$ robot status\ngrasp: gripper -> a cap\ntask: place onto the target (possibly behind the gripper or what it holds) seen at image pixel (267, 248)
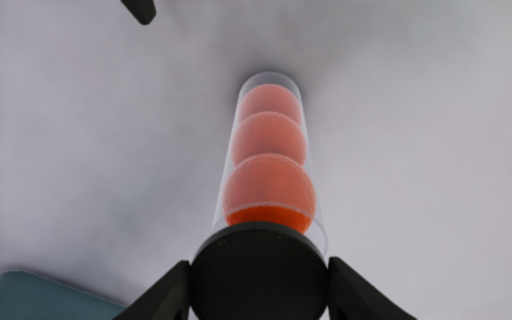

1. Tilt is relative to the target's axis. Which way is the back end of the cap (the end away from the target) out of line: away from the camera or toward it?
Toward it
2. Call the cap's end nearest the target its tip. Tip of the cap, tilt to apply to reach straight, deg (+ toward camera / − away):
15°
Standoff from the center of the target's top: 16.7 mm
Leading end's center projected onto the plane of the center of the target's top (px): (259, 243)
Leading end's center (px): (258, 281)
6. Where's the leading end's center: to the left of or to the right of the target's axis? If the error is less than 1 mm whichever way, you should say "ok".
Left
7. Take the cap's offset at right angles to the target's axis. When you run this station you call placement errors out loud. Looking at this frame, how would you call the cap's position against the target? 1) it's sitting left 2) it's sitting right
1
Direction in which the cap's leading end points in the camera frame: [0.02, -0.34, 0.94]
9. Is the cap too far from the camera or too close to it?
Too close to the camera, by 2.9 mm.
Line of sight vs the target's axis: 50°
